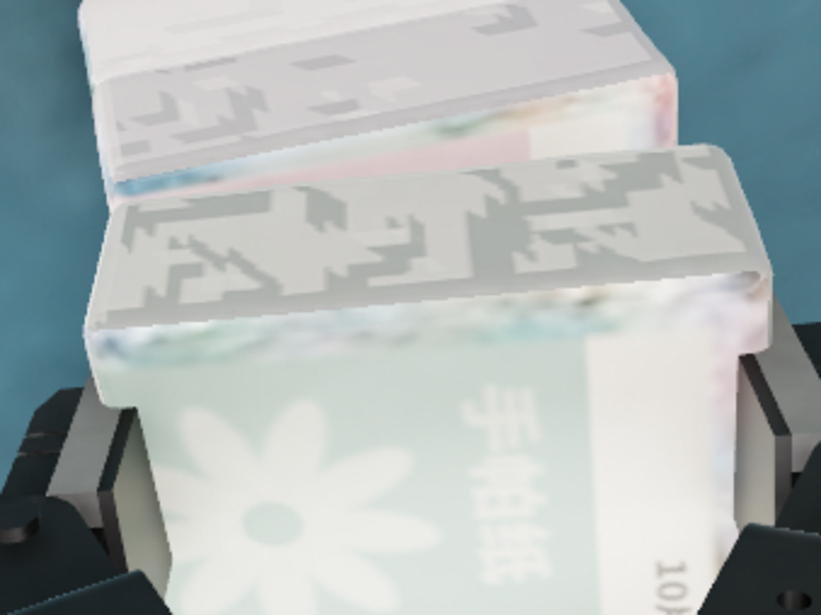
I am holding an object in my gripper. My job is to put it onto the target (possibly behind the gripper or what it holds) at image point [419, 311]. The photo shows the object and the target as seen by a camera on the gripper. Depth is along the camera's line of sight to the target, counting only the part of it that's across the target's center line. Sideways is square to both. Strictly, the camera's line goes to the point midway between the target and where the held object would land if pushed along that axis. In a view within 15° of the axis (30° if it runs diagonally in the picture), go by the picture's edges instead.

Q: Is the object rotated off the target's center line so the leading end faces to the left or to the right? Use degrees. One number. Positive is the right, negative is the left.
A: 11

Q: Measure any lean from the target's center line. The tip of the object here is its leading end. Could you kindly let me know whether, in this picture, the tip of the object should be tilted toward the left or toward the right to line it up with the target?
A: The tip should be tilted toward the left.

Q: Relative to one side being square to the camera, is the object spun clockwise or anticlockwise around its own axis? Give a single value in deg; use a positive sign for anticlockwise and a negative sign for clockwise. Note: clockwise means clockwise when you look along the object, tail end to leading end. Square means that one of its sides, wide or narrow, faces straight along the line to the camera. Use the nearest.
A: 1

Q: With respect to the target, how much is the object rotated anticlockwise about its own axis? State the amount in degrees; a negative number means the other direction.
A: 0

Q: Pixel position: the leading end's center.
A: (433, 348)

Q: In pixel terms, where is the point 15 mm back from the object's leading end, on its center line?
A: (439, 426)

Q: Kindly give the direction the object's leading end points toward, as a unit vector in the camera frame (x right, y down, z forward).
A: [0.03, -0.58, 0.82]

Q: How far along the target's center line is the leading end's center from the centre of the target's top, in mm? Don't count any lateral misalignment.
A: 8 mm

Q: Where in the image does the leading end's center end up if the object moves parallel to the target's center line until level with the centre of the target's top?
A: (419, 311)

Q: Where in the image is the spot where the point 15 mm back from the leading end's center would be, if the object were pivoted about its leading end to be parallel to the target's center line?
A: (464, 424)

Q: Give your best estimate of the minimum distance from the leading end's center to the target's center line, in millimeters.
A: 0
